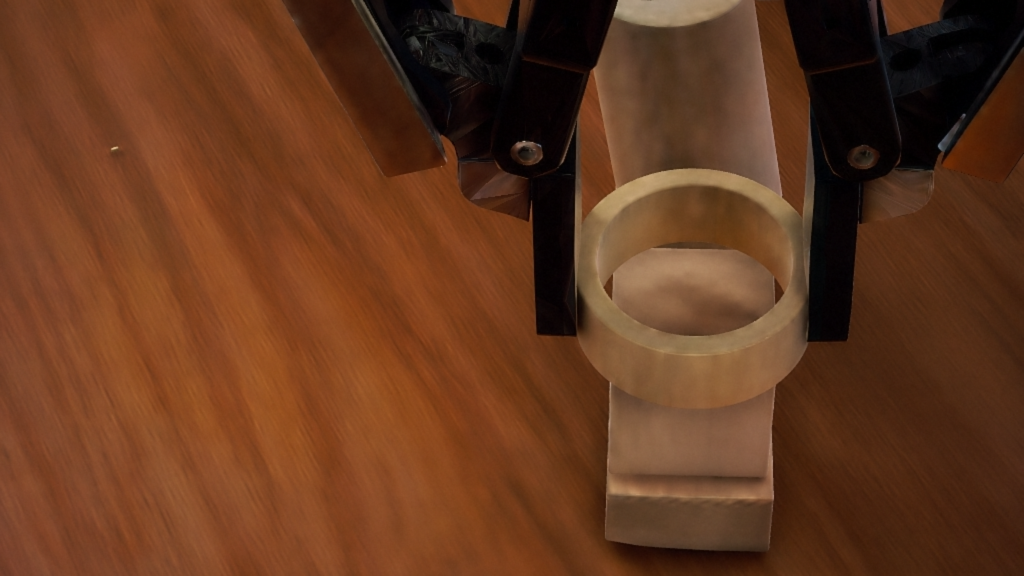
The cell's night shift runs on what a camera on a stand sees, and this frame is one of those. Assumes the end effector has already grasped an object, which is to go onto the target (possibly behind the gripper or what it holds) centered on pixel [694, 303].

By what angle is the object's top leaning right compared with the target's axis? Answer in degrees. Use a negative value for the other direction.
-1

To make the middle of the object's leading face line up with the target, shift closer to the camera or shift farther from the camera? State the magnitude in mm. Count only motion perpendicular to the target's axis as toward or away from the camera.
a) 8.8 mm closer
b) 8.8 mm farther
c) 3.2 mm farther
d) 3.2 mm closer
b

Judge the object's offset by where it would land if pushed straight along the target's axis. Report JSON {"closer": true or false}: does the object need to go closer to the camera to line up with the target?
{"closer": false}

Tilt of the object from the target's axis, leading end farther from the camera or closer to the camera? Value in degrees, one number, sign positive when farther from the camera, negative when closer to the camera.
7

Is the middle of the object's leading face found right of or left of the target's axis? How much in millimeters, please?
Left, 0.1 mm

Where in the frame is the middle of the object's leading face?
x=692, y=316

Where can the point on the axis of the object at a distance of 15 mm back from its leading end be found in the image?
x=694, y=259

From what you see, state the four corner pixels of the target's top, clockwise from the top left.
x=612, y=245, x=774, y=248, x=779, y=363, x=611, y=360

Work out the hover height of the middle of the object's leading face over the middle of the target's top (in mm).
5.3 mm

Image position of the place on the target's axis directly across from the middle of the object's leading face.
x=695, y=280

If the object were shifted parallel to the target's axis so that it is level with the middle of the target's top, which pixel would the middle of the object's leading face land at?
x=691, y=338

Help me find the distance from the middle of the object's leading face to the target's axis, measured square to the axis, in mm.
8.8 mm
